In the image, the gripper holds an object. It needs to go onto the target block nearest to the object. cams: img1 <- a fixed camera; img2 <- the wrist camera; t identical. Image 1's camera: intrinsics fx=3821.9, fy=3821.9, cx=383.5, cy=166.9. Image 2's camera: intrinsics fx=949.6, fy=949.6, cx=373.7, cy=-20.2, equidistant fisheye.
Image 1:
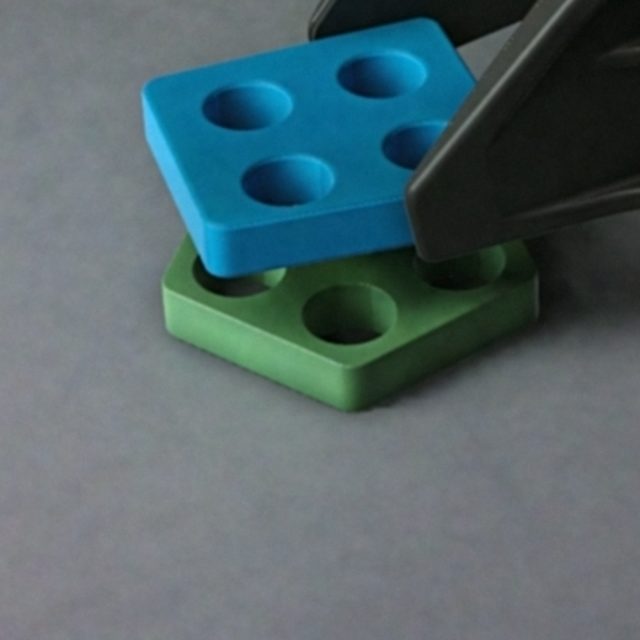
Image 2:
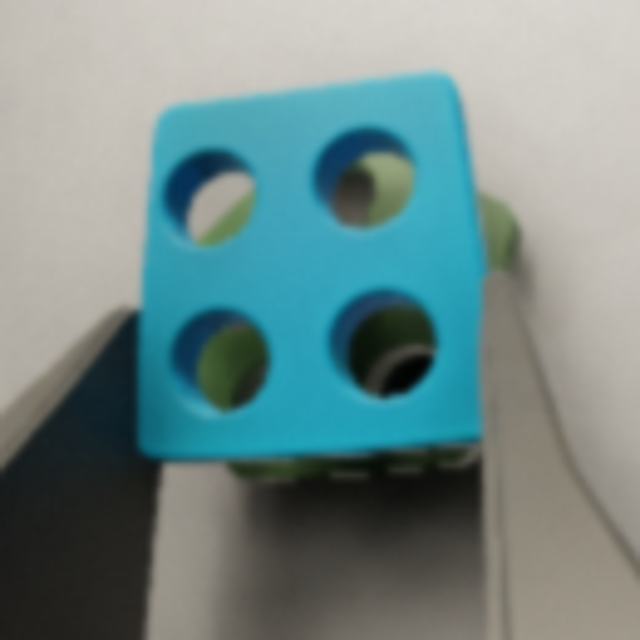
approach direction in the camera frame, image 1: [0.04, 0.78, 0.62]
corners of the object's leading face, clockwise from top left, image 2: [160, 132], [470, 86], [513, 440], [163, 464]
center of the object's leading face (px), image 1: [331, 174]
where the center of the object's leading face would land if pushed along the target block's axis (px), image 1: [335, 237]
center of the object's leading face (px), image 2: [319, 277]
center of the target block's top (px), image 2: [335, 307]
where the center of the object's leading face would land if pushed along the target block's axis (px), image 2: [346, 294]
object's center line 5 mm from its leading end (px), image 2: [308, 269]

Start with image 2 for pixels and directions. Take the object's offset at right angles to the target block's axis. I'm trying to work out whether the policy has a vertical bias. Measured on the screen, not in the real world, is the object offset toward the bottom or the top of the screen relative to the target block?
Top

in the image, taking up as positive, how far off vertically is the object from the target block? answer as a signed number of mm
+2 mm

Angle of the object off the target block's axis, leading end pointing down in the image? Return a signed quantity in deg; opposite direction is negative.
-0.6
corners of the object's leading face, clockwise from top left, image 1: [135, 128], [436, 63], [537, 223], [219, 295]
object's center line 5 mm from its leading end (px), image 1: [329, 144]
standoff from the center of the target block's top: 11 mm
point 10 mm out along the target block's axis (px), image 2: [309, 293]

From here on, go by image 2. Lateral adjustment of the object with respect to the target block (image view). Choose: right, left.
Left

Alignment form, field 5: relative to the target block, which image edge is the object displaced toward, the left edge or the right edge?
Right edge
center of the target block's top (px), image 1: [350, 241]

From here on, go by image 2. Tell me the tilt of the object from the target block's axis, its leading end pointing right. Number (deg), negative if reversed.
-4.1

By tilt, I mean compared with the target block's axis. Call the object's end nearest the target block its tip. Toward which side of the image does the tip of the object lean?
Left

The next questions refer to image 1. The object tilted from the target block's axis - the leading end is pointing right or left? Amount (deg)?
right, 0.3°

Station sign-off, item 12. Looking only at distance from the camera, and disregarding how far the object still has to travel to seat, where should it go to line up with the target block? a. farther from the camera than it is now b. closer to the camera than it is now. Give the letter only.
b
